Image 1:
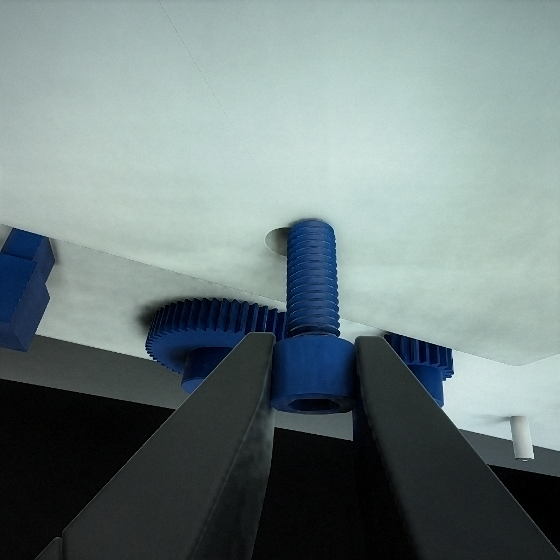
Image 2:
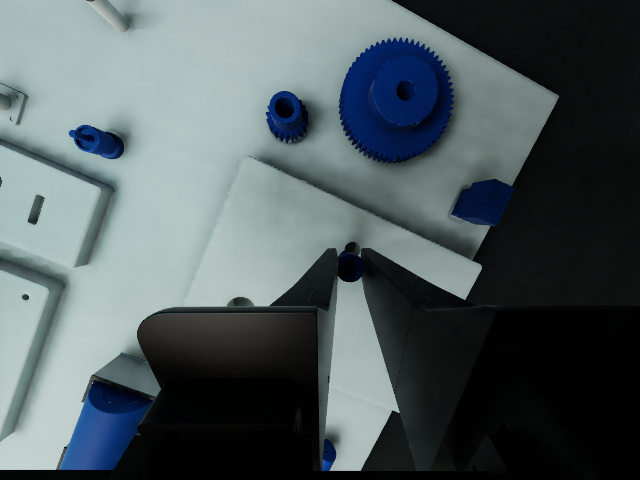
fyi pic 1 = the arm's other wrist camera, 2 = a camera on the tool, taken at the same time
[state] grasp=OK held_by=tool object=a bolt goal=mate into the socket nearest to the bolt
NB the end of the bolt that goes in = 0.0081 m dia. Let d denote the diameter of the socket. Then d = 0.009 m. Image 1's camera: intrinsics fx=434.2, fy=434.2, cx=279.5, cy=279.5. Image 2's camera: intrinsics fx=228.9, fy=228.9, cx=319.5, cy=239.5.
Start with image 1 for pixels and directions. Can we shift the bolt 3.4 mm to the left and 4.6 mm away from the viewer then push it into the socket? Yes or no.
No. Tilt the bolt's back end 6 degrees to the left, pivoting on its leading end. Then make that move, and push it straight in.
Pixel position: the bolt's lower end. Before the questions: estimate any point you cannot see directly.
(311, 234)
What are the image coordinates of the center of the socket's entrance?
(290, 243)
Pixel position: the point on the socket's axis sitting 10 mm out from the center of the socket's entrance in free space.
(284, 292)
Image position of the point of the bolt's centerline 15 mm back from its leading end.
(312, 316)
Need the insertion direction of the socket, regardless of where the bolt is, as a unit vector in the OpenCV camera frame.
[0.12, -0.86, 0.49]
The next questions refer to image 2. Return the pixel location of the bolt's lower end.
(346, 257)
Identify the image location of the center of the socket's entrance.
(352, 249)
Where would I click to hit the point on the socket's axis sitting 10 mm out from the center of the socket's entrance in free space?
(356, 252)
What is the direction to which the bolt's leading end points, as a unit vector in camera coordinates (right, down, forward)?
[0.05, -0.10, 0.99]
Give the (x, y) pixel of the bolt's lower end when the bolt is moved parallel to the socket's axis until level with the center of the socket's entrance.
(345, 257)
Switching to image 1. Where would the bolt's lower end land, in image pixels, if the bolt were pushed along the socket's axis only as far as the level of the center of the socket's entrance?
(311, 230)
